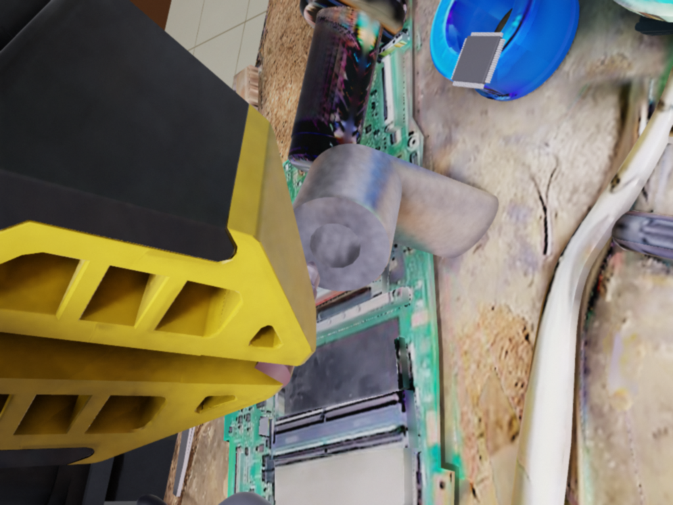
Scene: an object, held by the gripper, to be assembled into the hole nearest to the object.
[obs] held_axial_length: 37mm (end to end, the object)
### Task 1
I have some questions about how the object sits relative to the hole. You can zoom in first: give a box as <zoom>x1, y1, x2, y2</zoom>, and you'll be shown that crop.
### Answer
<zoom>250, 170, 400, 320</zoom>
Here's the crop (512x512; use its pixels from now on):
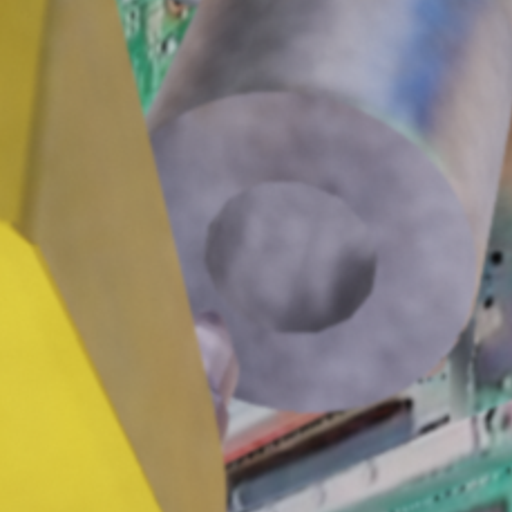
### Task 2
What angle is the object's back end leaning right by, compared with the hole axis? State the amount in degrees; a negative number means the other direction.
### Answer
0.2
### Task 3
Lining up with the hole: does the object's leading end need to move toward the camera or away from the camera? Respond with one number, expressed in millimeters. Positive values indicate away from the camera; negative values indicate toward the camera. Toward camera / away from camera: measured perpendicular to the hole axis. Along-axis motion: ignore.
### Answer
-2
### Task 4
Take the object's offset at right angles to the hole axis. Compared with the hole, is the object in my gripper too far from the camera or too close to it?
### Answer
It's too far from the camera.
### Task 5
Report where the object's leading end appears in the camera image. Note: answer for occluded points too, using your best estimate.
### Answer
(210, 321)
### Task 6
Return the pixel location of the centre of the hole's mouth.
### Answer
(290, 259)
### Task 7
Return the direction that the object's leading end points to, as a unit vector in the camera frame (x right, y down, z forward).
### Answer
[0.16, -0.51, 0.84]
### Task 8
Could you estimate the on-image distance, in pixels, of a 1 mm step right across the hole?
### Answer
14.9
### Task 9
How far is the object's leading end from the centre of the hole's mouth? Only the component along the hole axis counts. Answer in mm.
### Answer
7 mm
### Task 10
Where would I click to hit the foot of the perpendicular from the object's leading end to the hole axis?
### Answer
(272, 314)
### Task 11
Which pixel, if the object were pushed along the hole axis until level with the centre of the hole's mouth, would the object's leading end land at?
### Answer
(229, 266)
